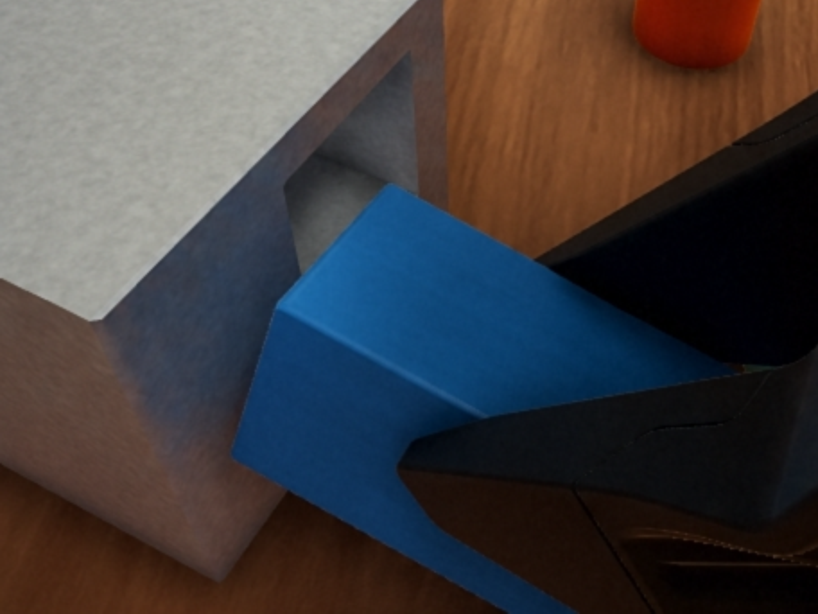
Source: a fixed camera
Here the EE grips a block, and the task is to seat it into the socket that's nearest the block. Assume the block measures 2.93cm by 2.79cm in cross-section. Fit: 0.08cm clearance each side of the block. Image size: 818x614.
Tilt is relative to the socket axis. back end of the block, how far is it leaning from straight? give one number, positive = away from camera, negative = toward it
+13°
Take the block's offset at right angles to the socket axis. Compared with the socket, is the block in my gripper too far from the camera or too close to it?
It's too close to the camera.
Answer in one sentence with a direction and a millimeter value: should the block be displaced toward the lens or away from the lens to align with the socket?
It should be displaced 9.0 mm away from the lens.
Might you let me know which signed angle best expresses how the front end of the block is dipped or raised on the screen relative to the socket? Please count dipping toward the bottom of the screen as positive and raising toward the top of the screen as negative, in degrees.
-5°
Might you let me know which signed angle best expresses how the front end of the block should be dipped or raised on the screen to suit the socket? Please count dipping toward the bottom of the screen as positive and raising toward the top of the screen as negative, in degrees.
+5°
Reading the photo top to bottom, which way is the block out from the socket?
Toward the bottom
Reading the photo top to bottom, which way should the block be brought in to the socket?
Toward the top
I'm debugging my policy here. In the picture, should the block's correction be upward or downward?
Upward
